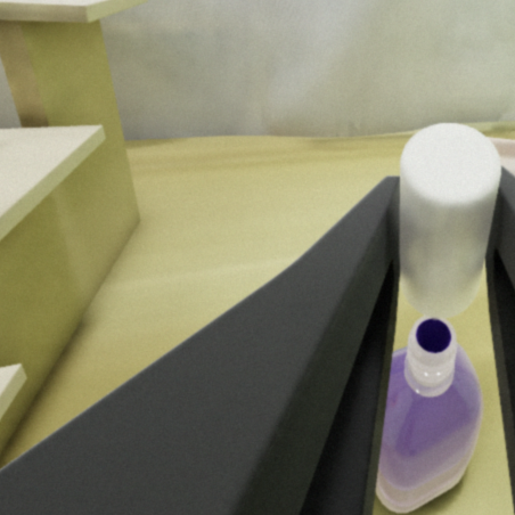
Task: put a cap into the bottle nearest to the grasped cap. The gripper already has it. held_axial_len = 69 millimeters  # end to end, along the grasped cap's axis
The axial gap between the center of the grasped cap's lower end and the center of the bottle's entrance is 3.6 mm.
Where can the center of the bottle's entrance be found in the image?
(433, 334)
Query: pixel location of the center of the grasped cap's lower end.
(435, 313)
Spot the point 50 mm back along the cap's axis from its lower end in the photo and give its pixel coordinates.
(444, 222)
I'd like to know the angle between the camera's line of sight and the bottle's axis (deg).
37°
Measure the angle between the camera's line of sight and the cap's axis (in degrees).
16°
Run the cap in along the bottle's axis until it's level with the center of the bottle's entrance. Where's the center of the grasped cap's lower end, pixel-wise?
(434, 323)
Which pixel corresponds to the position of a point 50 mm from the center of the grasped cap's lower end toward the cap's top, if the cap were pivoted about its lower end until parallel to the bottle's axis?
(458, 146)
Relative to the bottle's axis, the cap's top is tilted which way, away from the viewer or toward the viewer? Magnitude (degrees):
Toward, 24°
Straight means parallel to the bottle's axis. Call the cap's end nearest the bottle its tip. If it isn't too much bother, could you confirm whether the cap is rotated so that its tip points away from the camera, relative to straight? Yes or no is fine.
Yes
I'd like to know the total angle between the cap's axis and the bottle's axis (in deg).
24°
